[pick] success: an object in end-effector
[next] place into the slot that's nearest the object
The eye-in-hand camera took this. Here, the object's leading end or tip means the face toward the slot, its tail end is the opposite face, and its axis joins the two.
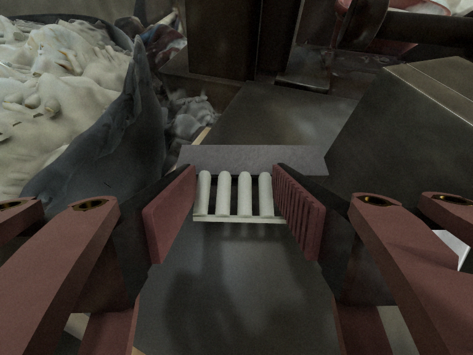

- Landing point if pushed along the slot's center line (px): x=235, y=171
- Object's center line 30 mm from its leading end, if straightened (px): x=233, y=218
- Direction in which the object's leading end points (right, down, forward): [0.03, -0.90, 0.43]
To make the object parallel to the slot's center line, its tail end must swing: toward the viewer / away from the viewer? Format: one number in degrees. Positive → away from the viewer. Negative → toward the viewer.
-6
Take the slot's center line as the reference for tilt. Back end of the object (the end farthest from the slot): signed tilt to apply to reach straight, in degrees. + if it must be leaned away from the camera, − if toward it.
-6°
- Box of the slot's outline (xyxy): [199, 177, 268, 186]
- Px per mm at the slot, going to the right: 1.4
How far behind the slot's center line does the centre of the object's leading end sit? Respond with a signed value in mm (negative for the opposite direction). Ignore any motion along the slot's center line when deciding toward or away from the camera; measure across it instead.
-14.2
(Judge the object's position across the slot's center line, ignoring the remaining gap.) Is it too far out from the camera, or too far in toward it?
Too far in toward the camera, 14.2 mm.
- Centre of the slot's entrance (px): x=234, y=182
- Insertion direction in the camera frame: [0.02, -0.85, 0.53]
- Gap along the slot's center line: 1.6 mm
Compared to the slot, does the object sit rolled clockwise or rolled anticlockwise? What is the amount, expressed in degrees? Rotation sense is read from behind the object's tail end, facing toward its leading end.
Clockwise, 2 degrees
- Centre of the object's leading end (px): x=234, y=173
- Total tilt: 6 degrees
